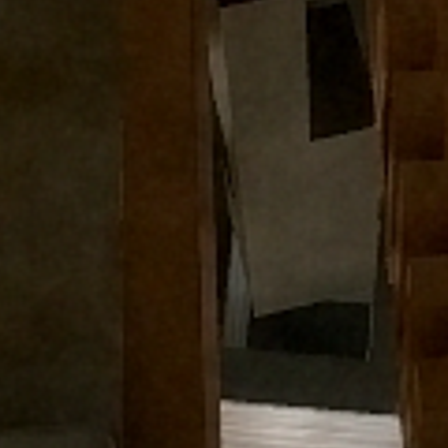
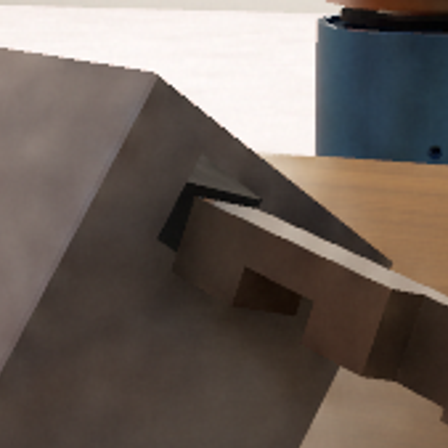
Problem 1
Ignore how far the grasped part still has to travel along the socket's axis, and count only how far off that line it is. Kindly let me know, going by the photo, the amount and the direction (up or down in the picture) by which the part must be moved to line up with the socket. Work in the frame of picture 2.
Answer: Up, 2 mm
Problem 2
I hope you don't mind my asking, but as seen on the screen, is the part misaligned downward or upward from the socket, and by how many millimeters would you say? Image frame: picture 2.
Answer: Downward, 2 mm
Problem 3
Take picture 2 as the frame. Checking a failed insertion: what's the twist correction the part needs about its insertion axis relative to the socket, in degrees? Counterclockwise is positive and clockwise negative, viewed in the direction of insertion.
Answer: -19°
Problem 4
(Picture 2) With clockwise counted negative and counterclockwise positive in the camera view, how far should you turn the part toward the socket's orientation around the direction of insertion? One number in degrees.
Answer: -19°
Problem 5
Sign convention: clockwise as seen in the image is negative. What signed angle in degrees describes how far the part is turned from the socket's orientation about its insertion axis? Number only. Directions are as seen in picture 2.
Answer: 19
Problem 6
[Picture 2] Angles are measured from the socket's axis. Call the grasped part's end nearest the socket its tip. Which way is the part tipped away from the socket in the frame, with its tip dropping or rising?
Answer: rising
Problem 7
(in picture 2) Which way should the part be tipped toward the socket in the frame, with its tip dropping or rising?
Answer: dropping
